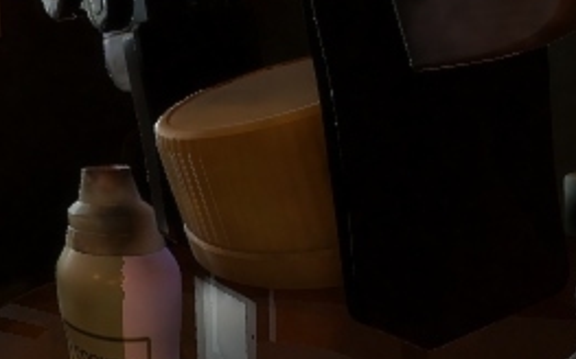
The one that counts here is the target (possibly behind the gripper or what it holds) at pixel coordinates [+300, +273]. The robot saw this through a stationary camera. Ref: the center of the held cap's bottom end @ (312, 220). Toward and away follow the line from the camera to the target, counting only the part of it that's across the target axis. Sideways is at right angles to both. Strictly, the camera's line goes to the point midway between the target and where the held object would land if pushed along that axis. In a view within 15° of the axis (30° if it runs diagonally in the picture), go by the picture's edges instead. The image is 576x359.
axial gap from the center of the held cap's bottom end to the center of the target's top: 7.0 mm
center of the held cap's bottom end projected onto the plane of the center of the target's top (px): (314, 269)
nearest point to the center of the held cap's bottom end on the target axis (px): (298, 224)
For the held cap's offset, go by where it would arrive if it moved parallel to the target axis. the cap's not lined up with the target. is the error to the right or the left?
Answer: to the right
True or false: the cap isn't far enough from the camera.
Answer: False
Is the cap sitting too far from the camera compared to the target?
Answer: Yes
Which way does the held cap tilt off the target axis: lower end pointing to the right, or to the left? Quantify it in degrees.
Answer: right, 12°
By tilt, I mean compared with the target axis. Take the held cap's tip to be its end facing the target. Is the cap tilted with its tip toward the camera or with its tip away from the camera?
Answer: It's tilted 14° with its tip away from the camera.
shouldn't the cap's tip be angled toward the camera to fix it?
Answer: yes
